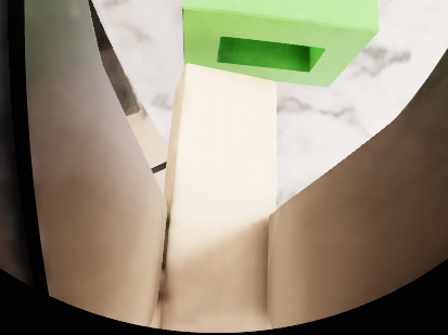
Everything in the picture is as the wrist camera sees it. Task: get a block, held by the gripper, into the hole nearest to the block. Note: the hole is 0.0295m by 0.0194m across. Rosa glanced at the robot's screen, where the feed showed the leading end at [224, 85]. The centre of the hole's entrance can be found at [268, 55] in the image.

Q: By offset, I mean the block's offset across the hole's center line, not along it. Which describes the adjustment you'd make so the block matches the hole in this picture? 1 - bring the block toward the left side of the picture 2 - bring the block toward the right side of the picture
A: 2
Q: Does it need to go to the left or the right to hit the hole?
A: right
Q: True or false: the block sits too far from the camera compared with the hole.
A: False
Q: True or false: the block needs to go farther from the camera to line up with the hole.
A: True
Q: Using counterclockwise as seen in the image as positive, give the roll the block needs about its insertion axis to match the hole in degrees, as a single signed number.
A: 11.8
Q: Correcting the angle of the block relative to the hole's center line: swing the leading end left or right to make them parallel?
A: Right
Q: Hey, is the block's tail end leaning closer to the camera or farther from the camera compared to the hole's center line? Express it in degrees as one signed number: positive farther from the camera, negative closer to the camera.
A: -12.5
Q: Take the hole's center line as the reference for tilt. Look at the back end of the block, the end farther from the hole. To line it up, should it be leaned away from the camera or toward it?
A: Away
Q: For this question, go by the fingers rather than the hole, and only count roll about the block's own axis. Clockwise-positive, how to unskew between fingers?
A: -12.2°
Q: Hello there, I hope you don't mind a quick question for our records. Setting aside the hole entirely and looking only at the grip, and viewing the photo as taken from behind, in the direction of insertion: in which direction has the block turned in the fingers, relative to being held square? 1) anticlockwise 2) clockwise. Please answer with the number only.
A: 2
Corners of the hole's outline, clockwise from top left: [220, 36], [326, 48], [309, 72], [216, 62]
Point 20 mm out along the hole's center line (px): [264, 121]
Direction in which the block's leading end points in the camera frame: [0.06, -0.89, 0.45]
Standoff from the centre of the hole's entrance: 11.6 mm
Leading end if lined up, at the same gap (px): [266, 93]
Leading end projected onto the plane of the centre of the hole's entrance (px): [227, 46]
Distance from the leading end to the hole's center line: 12.7 mm
